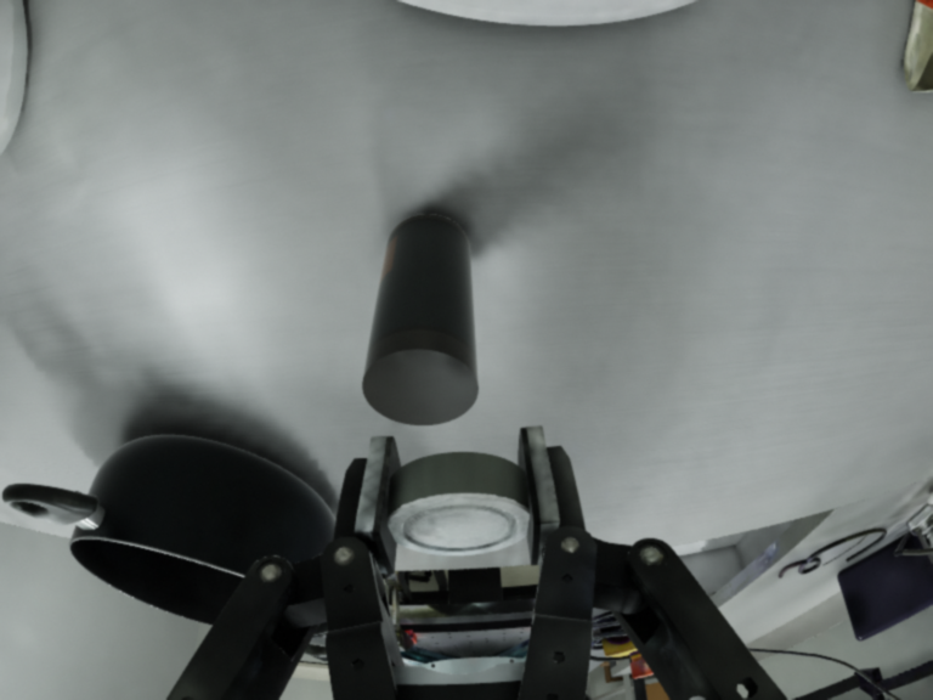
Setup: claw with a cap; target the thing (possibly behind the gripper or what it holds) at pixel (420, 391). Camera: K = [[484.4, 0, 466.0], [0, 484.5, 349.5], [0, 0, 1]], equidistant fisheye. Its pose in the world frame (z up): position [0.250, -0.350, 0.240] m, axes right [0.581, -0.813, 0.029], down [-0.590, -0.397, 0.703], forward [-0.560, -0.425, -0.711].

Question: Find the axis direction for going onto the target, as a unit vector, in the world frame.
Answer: [0.00, 0.00, -1.00]
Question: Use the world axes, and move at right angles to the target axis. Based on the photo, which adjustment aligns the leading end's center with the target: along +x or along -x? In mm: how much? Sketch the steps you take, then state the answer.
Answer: Move right ≈ -12.2 mm, along [0.54, -0.84, 0.00]
Move farther from the camera ≈ 3.8 mm, along [-0.84, -0.54, 0.00]
x: -12.2 × 0.54 + 3.8 × -0.84 = -9.8 mm
Final answer: 9.8 mm -x
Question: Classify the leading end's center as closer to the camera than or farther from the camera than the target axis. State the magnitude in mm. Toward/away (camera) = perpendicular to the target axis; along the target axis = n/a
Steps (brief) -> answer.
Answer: Leading end at (458, 489), target at (420, 391)
Gap along the axis ≈ 40.3 mm
Pushed straight on, it lands at (456, 384)
Its miss has a component of 7.4 px closer to the camera
Scale that way ≈ 1.92 px/mm
Offset = 7.4 / 1.92 = 3.9 mm
Final answer: 3.9 mm closer
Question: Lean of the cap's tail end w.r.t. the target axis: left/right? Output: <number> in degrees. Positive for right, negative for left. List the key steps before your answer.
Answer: Leading end at (458, 489)
10 mm back along its center line: (459, 520)
If it were straight, that would be at (459, 520)
The difference has a component of 0.6 px right
At about 3.64 px/mm, that's 0.6 / 3.64 = 0.2 mm
Its tail end leans asin(0.2 / 10) = 1° that way, so its leading end points left
Final answer: 1
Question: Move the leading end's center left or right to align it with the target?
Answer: Left
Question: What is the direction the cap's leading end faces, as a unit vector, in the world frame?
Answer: [0.00, 0.02, -1.00]
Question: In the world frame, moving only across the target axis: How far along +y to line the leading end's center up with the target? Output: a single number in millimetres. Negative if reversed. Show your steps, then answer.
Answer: Move right ≈ -12.2 mm, along [0.54, -0.84, 0.00]
Move farther from the camera ≈ 3.8 mm, along [-0.84, -0.54, 0.00]
y: -12.2 × -0.84 + 3.8 × -0.54 = 8.2 mm
Final answer: 8.2
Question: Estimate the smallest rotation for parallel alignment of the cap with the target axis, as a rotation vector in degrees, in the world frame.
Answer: [-1, 0, 0]
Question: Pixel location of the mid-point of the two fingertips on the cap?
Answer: (457, 446)
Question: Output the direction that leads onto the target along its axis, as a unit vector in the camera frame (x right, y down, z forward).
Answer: [-0.03, -0.70, 0.71]
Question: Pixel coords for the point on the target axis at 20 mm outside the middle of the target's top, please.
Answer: (418, 438)
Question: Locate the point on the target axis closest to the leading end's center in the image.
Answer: (416, 495)
